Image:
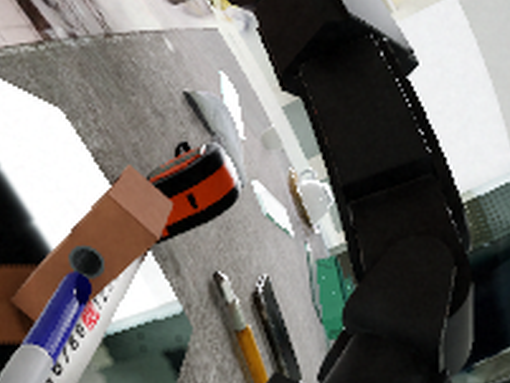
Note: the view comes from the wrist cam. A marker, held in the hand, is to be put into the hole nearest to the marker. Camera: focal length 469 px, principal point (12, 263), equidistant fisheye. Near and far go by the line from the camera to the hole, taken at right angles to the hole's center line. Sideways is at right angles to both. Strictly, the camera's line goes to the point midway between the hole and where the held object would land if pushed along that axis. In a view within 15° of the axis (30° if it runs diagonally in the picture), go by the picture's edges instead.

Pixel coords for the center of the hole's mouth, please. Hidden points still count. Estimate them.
(86, 262)

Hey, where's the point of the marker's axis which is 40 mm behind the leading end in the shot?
(33, 363)

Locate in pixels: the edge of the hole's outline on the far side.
(80, 272)

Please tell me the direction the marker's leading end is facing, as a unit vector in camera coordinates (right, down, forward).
[0.39, -0.45, 0.80]

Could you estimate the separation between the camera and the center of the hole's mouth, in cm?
16.6 cm

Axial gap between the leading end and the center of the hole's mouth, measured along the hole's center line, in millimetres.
18 mm

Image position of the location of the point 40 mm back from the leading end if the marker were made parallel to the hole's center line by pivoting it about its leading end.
(22, 370)

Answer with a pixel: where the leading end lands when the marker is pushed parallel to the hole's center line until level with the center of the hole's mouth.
(95, 258)

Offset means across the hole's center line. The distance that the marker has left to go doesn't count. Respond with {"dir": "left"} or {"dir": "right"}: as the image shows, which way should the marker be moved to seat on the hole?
{"dir": "left"}

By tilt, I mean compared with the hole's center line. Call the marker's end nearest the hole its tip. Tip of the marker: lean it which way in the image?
Right

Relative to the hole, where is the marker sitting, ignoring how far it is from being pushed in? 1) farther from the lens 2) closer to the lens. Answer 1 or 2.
2

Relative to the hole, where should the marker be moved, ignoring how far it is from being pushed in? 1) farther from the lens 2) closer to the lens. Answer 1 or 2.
1

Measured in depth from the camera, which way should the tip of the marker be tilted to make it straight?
Toward the camera

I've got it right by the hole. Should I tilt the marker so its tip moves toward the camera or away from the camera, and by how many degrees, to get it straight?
Tip toward the camera, 6°
